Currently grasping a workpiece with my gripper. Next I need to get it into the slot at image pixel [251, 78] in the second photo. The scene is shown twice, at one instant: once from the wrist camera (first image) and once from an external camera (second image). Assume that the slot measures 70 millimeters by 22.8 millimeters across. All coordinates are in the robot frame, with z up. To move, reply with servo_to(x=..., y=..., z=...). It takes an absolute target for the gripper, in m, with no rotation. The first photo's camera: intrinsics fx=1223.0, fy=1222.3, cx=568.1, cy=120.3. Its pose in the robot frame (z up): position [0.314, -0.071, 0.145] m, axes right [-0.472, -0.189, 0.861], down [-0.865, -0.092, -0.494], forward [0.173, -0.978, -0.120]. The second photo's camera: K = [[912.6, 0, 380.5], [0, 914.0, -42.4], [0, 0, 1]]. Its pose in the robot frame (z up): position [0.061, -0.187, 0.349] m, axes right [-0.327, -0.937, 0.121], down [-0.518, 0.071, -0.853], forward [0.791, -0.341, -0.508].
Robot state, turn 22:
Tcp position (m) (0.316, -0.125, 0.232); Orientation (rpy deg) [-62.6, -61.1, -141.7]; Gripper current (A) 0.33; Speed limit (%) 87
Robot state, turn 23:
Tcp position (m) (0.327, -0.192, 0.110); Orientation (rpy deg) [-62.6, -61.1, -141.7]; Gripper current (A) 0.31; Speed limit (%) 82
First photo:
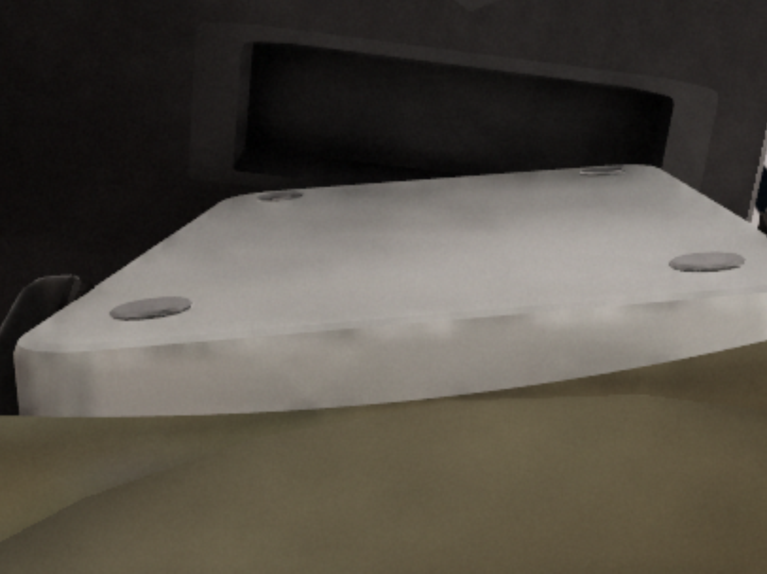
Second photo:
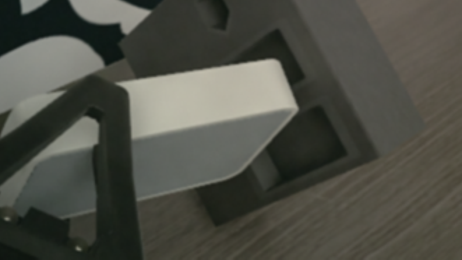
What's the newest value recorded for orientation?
[-62.6, -61.1, -141.7]
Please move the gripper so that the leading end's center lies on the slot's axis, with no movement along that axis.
servo_to(x=0.339, y=-0.185, z=0.120)
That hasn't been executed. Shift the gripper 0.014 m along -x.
servo_to(x=0.313, y=-0.192, z=0.110)
